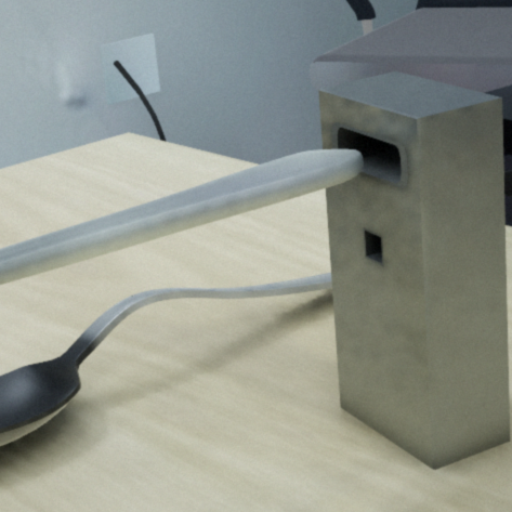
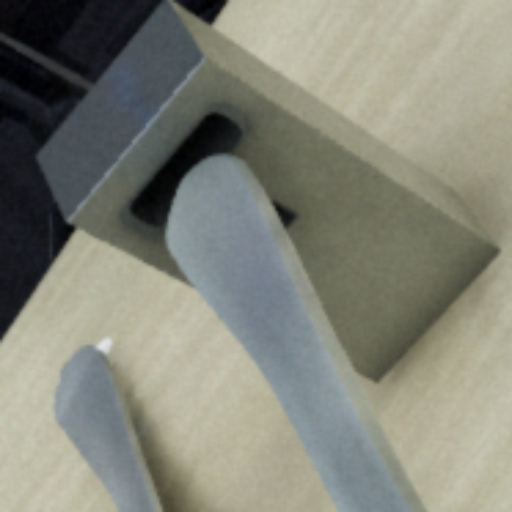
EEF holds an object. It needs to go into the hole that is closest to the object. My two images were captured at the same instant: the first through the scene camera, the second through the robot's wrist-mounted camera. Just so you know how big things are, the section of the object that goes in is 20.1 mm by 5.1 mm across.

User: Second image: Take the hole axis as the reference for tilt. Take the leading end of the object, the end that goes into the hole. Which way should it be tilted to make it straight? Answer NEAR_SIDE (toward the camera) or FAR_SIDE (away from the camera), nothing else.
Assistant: FAR_SIDE

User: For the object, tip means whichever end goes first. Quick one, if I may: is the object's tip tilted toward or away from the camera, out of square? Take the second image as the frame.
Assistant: Toward

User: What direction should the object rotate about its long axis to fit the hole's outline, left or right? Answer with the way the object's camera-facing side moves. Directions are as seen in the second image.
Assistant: right

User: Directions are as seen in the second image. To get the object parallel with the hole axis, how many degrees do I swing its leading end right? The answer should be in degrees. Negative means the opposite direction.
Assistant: 0.7
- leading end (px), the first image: (356, 156)
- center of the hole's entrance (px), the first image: (368, 155)
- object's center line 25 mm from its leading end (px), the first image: (255, 187)
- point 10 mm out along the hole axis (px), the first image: (329, 165)
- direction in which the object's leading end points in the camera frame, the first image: [0.88, -0.27, 0.38]
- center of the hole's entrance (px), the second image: (186, 171)
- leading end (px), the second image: (191, 179)
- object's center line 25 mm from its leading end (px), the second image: (244, 267)
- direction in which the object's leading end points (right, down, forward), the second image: [-0.41, -0.63, 0.66]
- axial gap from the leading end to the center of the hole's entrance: 3.2 mm
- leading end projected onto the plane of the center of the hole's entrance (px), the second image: (185, 168)
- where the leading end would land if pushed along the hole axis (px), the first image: (368, 153)
